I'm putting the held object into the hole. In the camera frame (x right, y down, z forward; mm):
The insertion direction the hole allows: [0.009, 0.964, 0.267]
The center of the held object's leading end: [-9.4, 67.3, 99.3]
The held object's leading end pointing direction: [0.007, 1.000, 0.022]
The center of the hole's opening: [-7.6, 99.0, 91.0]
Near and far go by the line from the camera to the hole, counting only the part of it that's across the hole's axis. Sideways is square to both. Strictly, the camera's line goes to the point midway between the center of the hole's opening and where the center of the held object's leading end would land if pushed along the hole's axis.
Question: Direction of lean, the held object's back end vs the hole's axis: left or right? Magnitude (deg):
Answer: Right, 2 degrees

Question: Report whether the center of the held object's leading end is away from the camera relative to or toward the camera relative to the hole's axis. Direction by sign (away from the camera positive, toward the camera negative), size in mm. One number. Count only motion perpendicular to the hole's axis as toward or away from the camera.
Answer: +17

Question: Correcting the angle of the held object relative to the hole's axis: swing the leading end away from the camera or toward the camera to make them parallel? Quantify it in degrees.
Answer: Away, 14 degrees
